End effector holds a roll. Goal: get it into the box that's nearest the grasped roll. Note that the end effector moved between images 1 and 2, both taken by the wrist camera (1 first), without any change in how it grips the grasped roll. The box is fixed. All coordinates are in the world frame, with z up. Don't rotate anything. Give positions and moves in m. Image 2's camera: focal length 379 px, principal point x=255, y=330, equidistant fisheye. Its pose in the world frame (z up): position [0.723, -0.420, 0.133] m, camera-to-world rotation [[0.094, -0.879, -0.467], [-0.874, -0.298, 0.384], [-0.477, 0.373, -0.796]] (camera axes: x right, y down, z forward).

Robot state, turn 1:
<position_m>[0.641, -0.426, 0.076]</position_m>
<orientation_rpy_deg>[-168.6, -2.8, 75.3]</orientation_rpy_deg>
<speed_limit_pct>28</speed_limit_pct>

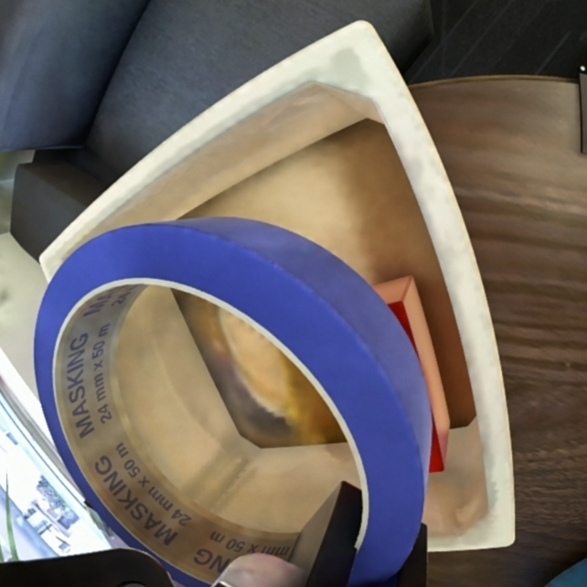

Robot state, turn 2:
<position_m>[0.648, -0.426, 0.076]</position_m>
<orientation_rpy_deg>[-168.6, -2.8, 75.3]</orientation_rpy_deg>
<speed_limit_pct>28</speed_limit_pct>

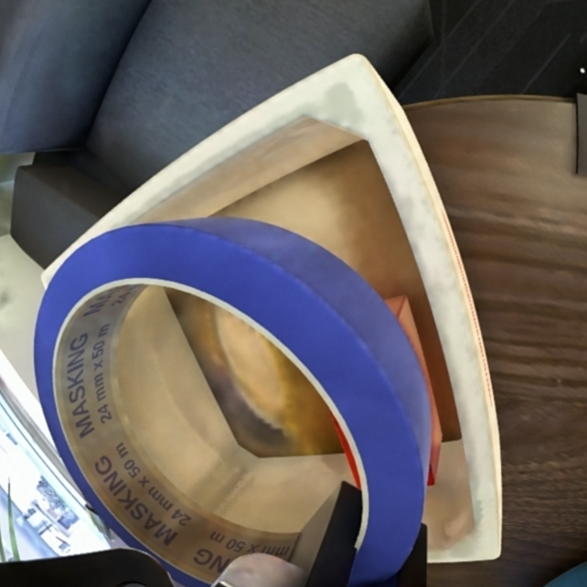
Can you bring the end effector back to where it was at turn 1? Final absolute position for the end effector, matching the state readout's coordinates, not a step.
[0.641, -0.426, 0.076]
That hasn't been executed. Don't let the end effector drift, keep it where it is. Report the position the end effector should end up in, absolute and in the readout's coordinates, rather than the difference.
[0.648, -0.426, 0.076]
